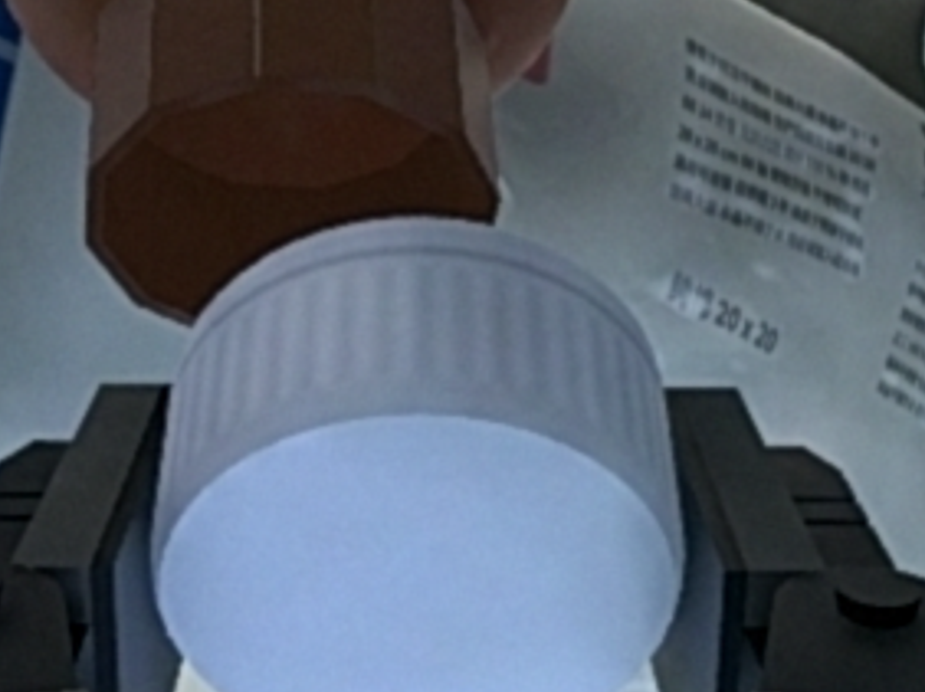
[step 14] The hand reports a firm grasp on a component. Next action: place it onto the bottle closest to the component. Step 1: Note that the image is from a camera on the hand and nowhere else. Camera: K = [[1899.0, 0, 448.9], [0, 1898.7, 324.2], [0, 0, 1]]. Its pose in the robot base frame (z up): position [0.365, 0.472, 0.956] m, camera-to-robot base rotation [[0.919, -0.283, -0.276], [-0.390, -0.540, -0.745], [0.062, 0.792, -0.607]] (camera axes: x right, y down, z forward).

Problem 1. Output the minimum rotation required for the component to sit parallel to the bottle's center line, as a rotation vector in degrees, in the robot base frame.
[12, -2, 0]

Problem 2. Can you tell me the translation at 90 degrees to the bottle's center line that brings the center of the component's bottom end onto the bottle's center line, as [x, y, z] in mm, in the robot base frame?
[-4.9, 12.1, 0.0]

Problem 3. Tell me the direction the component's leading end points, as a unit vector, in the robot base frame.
[-0.03, -0.20, -0.98]

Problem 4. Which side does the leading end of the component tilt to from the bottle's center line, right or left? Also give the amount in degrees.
3.0° right

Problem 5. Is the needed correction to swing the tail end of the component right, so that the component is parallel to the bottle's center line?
Yes

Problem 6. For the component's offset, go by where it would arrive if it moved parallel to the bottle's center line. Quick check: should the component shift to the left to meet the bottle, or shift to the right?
It should shift to the left.

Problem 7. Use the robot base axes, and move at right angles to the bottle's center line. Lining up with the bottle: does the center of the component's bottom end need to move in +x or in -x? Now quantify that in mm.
5 mm -x

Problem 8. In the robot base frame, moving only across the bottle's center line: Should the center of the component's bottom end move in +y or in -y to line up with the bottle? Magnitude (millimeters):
12 mm +y

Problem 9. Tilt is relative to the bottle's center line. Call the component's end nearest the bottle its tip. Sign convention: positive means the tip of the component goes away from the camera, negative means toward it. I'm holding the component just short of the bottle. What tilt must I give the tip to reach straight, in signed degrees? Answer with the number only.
-11.4

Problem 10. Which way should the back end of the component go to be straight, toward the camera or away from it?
Away from the camera, by 11.4°.

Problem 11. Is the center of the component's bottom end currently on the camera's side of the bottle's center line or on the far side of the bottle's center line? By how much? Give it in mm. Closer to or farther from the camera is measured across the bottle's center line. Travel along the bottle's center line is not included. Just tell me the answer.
9 mm to the far side

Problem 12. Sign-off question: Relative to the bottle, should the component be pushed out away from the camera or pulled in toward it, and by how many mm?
In toward the camera, 9 mm

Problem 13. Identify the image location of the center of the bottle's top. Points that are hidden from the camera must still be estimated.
[292, 222]

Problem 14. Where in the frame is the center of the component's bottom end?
[418, 399]

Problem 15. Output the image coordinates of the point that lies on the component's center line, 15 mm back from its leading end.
[418, 539]

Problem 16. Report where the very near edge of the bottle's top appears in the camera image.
[280, 73]

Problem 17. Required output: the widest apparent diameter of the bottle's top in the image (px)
415

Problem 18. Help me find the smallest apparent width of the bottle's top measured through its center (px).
270

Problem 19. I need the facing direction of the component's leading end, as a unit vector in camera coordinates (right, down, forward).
[-0.01, -0.66, 0.75]

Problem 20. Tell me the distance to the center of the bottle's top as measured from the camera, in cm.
15.1 cm

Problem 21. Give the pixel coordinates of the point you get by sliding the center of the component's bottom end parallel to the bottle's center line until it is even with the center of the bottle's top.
[411, 289]

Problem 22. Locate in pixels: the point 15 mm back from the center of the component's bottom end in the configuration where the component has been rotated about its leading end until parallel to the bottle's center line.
[428, 563]
